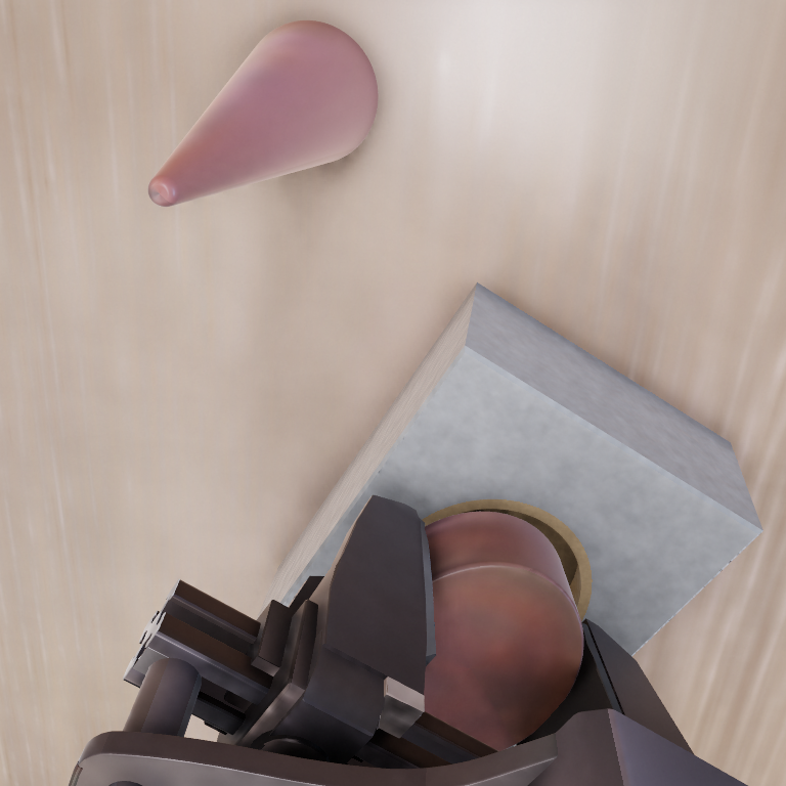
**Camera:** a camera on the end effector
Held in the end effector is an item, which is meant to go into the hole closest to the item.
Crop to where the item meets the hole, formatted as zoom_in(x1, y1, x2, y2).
zoom_in(290, 380, 690, 780)
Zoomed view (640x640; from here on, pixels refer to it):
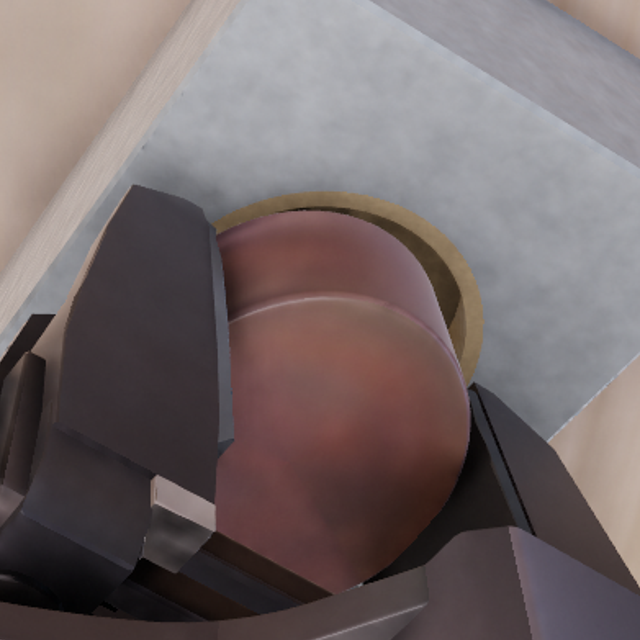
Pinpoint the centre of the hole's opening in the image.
[304, 345]
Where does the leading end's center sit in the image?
[275, 363]
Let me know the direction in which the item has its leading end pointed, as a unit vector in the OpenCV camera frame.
[-0.01, -0.36, 0.93]
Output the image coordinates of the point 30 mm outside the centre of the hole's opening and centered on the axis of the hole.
[286, 532]
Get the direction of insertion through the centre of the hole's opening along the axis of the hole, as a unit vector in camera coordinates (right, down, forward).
[0.15, -0.44, 0.88]
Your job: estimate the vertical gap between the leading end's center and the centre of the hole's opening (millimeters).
12 mm
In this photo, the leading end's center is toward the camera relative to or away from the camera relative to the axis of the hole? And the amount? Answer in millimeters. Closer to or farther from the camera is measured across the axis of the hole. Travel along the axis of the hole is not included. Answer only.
toward, 6 mm
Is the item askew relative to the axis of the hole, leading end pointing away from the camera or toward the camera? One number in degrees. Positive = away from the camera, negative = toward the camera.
+6.2
